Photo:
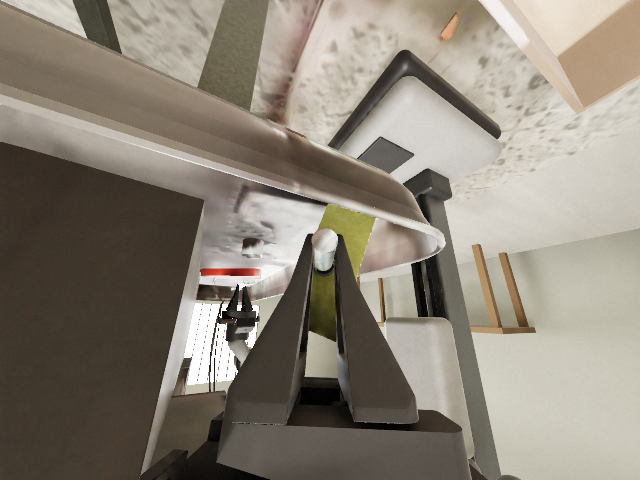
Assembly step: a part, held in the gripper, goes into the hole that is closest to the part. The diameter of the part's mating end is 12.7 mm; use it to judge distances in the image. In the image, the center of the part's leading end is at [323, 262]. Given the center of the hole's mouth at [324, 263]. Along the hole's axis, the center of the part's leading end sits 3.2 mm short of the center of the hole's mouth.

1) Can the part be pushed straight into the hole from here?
No. Tilt the part's tail end 5° left and 2° down in the image, pivoting on its leading end. Then guide it straight in.
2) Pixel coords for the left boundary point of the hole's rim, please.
[313, 264]
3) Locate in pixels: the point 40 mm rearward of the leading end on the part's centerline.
[324, 240]
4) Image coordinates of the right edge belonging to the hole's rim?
[334, 263]
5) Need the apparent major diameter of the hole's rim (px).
20 px
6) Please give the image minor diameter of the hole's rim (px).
20 px
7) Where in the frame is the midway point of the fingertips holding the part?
[324, 237]
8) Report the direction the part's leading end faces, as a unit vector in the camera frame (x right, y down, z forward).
[0.00, 0.39, 0.92]
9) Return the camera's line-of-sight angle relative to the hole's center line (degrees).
14°
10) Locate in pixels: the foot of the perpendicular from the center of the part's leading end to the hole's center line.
[323, 262]
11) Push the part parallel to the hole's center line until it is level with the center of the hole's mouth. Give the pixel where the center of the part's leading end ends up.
[323, 263]
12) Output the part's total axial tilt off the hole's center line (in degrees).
5°
